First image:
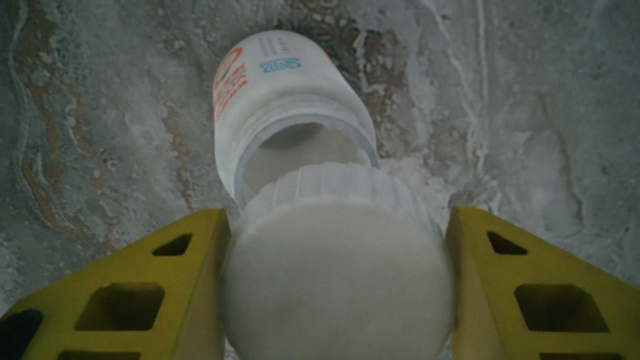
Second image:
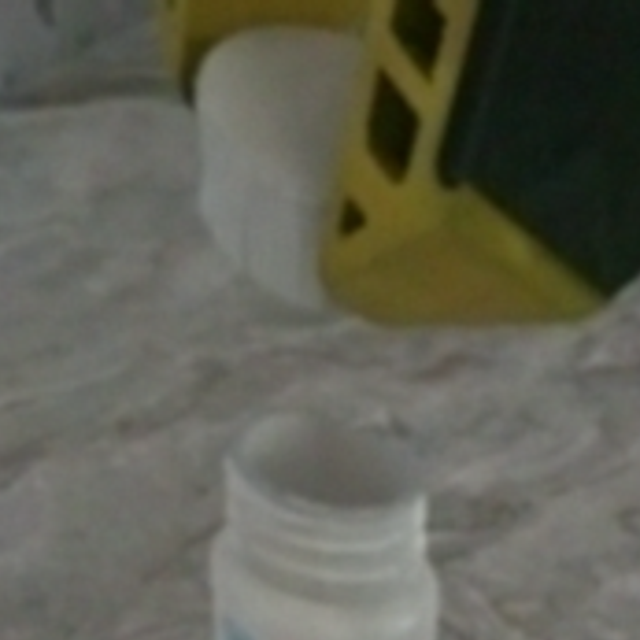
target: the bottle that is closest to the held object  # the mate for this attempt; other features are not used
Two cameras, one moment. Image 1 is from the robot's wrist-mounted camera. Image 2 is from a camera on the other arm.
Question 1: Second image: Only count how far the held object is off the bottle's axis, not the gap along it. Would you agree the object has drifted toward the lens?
No
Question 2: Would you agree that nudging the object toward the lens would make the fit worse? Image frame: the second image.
No
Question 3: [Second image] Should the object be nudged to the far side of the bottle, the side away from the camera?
No
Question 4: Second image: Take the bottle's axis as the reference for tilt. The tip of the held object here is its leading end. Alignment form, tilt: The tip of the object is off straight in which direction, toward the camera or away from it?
The tip is off straight by 11° away from the camera.
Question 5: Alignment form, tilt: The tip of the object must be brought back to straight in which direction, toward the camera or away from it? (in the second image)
The tip must be brought back 11° toward the camera.
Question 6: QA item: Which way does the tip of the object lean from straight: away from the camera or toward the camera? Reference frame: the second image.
The tip leans 11° away from the camera.
